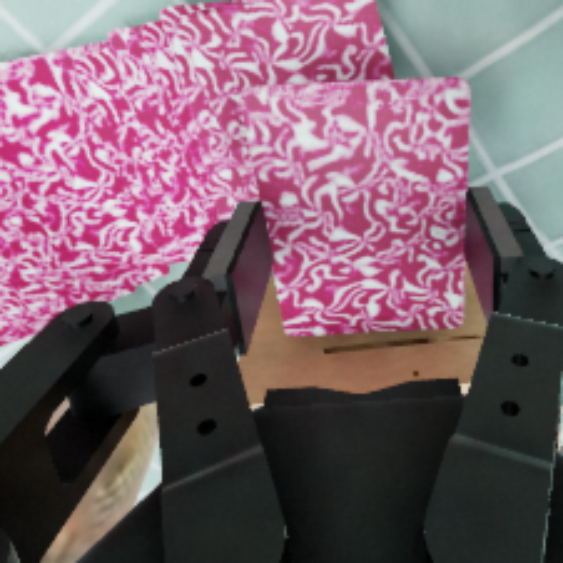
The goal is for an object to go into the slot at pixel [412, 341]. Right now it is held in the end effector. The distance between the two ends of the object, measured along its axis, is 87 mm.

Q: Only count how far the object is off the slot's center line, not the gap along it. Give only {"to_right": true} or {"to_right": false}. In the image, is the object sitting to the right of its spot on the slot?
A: {"to_right": false}

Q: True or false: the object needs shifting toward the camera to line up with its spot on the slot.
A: True

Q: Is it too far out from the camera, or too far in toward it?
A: Too far out from the camera, 3.6 mm.

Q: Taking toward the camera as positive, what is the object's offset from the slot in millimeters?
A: -3.6 mm

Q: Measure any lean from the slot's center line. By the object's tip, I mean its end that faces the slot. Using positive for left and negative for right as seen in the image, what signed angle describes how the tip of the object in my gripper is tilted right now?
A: 4°

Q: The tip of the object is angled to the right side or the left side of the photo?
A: It is angled to the left side.
